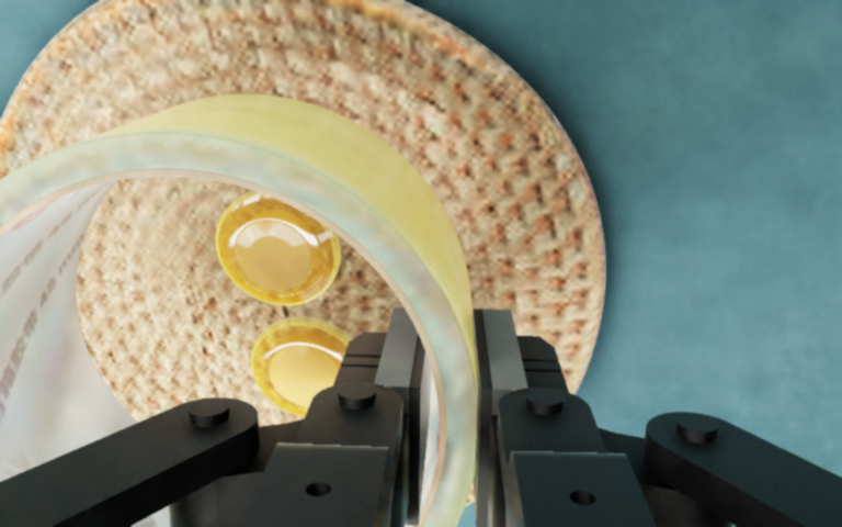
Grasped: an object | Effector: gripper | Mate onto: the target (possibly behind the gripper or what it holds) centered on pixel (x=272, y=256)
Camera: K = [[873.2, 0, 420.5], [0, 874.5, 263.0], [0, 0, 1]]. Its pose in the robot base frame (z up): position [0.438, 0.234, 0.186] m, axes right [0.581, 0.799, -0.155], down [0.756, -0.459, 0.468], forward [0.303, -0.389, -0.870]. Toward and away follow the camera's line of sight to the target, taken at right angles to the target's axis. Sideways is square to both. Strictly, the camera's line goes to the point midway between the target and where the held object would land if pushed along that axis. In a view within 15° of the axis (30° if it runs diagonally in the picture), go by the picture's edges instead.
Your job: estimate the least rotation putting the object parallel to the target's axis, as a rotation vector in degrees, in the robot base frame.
[13, 5, 0]

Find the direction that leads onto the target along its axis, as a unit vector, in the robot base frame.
[0.00, 0.00, -1.00]

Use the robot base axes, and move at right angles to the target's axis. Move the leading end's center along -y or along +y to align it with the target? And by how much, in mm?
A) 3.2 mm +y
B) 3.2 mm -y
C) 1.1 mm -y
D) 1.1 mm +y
B

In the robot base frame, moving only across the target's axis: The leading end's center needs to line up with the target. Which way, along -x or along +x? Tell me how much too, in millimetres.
-x, 2.6 mm

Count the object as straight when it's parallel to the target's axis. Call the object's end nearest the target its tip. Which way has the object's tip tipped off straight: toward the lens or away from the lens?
Away from the lens, by 14°.
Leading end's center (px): (258, 309)
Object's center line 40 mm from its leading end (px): (208, 390)
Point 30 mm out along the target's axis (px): (228, 324)
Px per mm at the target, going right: 4.3
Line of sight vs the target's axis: 33 degrees
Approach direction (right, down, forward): [0.16, -0.47, 0.87]
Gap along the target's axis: 23.0 mm
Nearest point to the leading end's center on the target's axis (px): (239, 307)
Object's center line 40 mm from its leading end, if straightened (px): (184, 430)
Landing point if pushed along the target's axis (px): (289, 258)
